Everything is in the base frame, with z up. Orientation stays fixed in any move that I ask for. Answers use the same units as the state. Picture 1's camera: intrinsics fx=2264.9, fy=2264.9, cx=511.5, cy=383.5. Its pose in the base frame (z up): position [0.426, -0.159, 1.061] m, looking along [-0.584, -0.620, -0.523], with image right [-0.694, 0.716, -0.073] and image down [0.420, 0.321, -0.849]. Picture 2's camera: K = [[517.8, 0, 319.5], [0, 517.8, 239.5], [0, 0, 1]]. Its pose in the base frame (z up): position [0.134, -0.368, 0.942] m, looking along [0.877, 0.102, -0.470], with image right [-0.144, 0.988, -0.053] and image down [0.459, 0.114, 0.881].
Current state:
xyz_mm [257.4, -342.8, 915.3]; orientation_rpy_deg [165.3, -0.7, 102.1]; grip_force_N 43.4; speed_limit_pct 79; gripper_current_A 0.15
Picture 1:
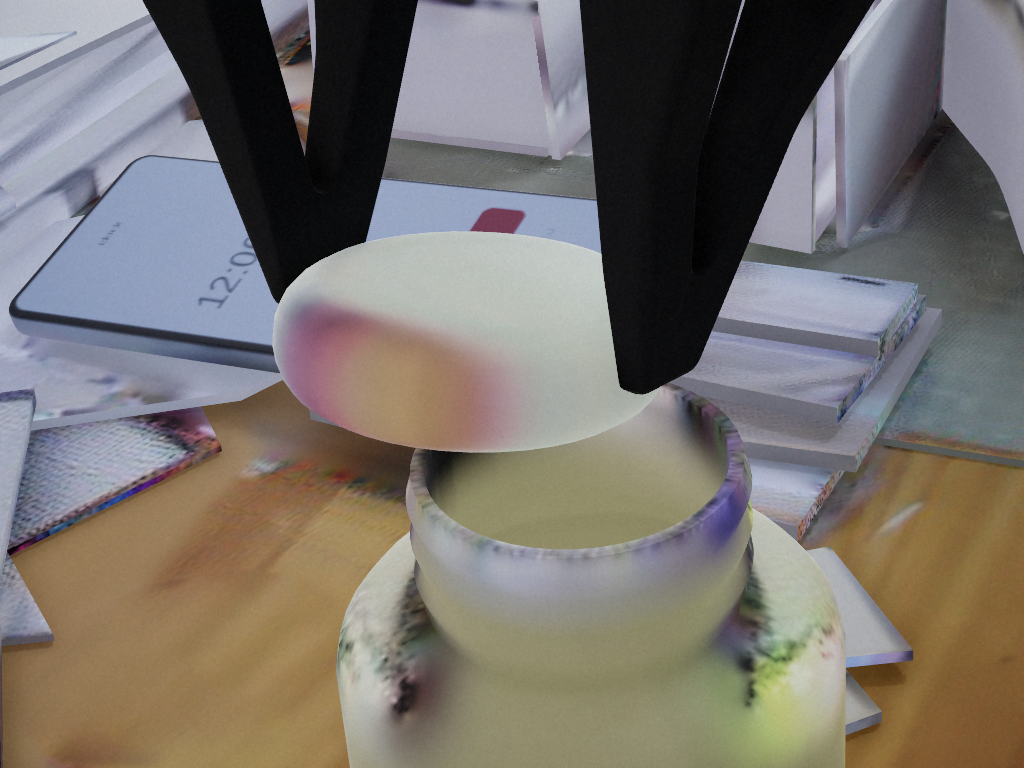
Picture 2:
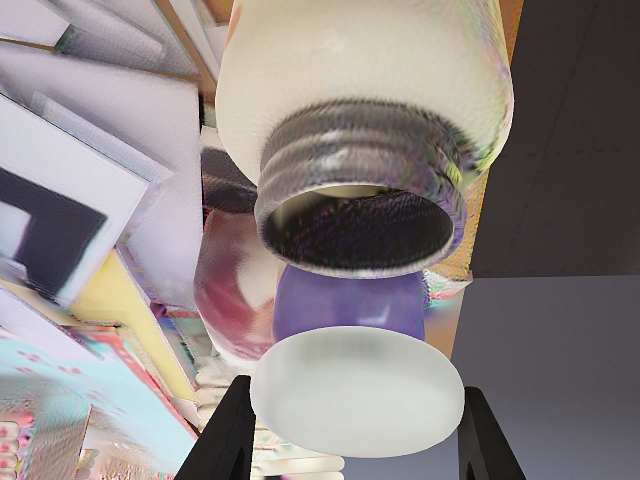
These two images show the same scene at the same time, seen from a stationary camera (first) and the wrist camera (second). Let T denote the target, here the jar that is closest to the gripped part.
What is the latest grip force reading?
43.4 N
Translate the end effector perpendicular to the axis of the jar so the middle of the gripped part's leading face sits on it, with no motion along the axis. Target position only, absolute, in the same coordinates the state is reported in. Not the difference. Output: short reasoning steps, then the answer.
Now at [257.4, -342.8, 915.3]
Move by [-22.9, -4.8, 0.0]
x: 257.4 - 22.9 = 234.5
y: -342.8 - 4.8 = -347.6
z: 915.3 + 0.0 = 915.3
Answer: [234.5, -347.6, 915.3]
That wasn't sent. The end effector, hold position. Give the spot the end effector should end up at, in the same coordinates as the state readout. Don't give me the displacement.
[257.4, -342.8, 915.3]
